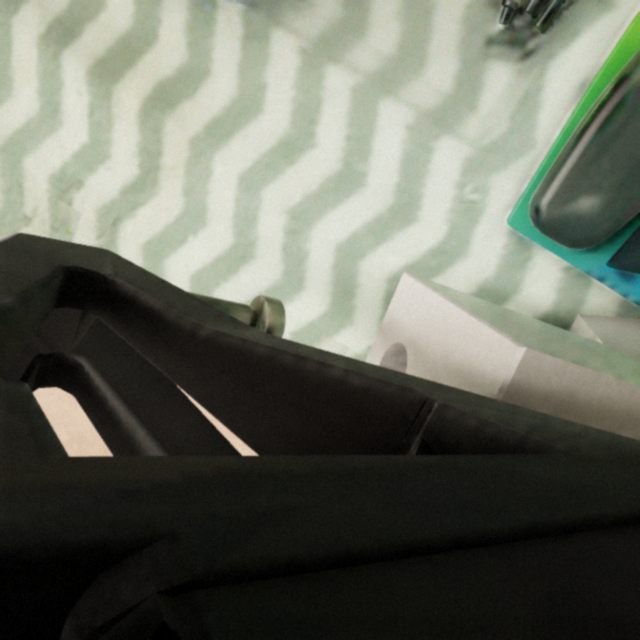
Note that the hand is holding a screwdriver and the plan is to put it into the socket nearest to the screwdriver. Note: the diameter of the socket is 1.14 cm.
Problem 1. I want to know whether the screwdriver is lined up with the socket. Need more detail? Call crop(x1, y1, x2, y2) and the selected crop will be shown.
crop(220, 230, 460, 470)
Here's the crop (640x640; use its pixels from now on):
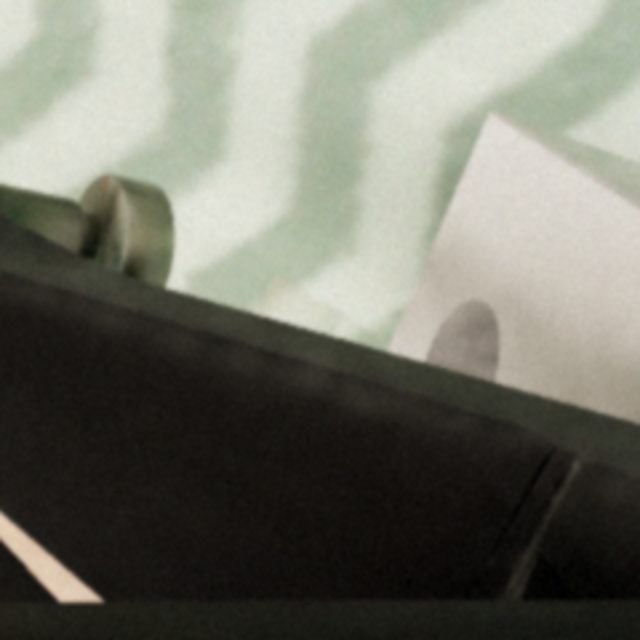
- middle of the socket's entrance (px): (456, 375)
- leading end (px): (147, 258)
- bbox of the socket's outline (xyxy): [416, 299, 499, 453]
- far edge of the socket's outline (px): (423, 364)
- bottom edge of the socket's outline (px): (434, 451)
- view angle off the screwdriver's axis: 64°
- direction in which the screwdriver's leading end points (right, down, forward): [0.84, 0.18, 0.51]
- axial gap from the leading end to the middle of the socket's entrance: 24.5 mm
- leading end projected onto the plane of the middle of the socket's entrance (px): (458, 352)

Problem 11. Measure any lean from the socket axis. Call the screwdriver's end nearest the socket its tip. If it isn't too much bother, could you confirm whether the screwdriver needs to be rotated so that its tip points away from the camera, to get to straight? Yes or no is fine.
No

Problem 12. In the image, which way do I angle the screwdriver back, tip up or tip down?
Tip down

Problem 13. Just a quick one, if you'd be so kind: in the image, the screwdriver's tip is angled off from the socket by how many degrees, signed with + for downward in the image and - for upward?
-5°

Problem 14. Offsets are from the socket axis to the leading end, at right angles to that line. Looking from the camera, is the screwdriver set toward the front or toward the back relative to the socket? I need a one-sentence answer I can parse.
It is set toward the back.

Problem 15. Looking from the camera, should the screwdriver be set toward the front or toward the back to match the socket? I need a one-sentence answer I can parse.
It should be set toward the front.

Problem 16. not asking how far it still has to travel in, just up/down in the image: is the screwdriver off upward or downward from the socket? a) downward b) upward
b

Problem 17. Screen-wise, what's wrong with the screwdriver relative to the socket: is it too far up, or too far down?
It's too far up on the screen.
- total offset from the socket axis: 1.8 mm
